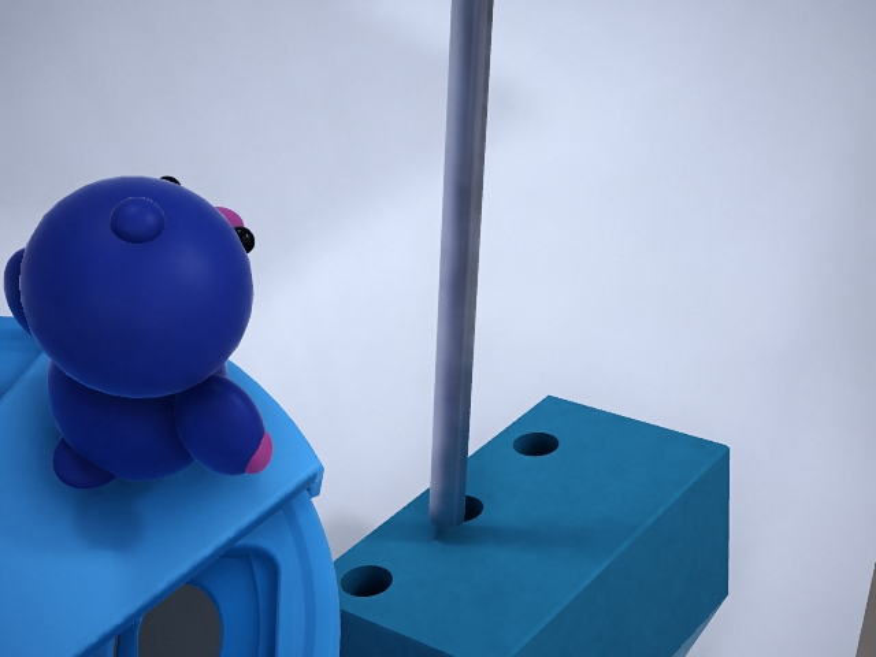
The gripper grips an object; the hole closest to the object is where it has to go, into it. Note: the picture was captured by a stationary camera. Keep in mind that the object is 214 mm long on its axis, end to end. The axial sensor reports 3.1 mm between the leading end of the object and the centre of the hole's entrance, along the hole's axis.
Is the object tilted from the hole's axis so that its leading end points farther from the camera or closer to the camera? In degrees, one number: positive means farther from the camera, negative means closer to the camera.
3
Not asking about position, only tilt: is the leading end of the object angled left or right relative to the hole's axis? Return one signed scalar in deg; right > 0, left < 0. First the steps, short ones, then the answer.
Leading end at (446, 518)
50 mm back along its center line: (471, 247)
If it were straight, that would be at (421, 242)
The difference has a component of 49.2 px right
At about 6.61 px/mm, that's 49.2 / 6.61 = 7.4 mm
Its rear end leans asin(7.4 / 50) = 9° that way, so its leading end points left
Answer: -9
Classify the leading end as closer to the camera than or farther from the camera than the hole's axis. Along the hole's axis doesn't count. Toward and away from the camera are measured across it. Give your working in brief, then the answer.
Leading end at (446, 518), hole at (456, 508)
Gap along the axis ≈ 3.1 mm
Pushed straight in, it lands at (447, 533)
Its miss has a component of 24.7 px closer to the camera
Scale that way ≈ 3.28 px/mm
Offset = 24.7 / 3.28 = 7.5 mm
Answer: closer
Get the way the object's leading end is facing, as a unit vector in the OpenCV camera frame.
[-0.07, 0.87, 0.48]
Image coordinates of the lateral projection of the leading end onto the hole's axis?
(455, 492)
